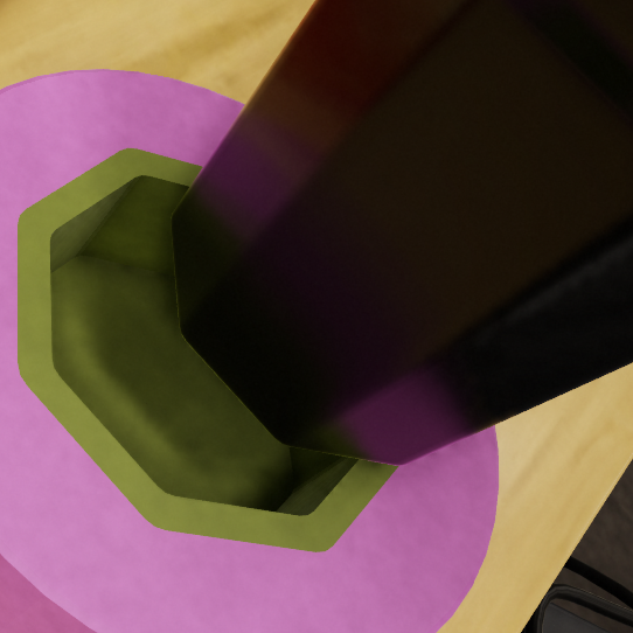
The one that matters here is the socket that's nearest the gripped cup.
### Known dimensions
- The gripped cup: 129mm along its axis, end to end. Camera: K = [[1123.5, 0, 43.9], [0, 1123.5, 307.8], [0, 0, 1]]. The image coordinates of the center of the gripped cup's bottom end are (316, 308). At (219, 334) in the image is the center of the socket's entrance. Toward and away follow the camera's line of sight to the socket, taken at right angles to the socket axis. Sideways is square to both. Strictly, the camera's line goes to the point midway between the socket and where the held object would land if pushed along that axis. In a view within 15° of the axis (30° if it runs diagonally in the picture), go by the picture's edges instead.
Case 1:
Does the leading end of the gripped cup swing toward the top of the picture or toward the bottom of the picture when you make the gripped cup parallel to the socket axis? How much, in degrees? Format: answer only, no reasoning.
0°
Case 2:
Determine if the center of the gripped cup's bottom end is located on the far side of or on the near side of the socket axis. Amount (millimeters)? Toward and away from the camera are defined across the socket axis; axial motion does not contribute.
Far side, 14 mm
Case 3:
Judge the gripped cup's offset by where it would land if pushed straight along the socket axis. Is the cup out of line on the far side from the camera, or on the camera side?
On the far side from the camera, 14 mm.
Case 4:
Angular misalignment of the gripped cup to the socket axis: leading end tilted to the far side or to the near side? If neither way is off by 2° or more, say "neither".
neither
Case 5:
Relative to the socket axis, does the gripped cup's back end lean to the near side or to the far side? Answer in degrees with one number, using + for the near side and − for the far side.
1
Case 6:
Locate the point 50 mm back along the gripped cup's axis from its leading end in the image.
(557, 102)
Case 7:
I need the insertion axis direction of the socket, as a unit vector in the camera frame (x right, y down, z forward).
[-0.38, 0.50, 0.78]
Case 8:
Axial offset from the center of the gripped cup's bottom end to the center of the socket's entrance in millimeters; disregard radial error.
5 mm
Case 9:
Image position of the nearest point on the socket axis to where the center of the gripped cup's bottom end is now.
(235, 319)
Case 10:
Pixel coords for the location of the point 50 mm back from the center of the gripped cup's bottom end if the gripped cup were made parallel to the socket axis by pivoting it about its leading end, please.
(557, 98)
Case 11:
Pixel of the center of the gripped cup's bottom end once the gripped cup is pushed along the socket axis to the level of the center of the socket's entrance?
(299, 322)
